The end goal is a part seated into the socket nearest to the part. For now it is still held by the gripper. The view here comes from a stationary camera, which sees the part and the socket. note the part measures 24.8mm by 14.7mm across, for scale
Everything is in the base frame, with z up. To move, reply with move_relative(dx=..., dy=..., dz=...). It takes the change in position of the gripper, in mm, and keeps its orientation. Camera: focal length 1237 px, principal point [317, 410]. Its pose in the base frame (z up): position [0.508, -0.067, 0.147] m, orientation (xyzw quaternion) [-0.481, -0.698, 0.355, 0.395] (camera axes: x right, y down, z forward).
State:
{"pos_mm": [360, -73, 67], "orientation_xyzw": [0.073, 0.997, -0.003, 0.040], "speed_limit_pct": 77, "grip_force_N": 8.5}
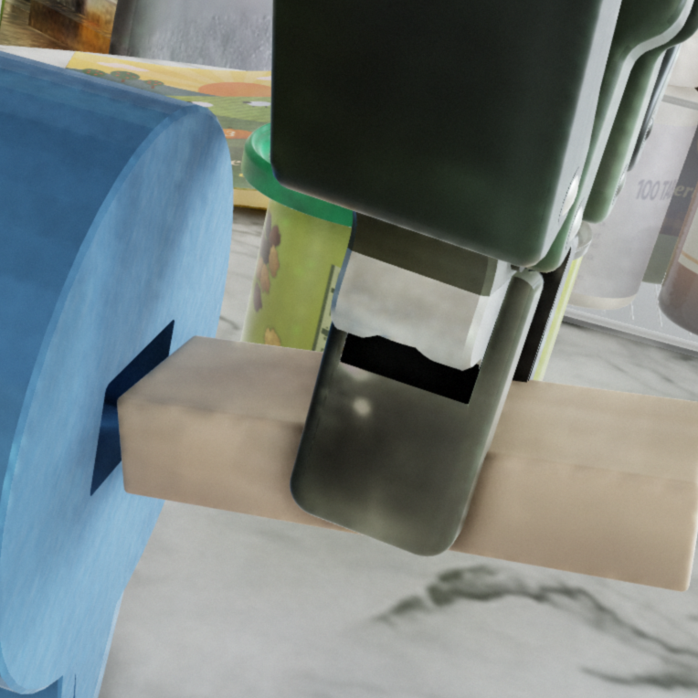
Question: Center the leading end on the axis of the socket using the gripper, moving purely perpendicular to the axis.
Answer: move_relative(dx=0, dy=0, dz=0)
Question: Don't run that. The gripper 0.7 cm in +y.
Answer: move_relative(dx=0, dy=7, dz=0)
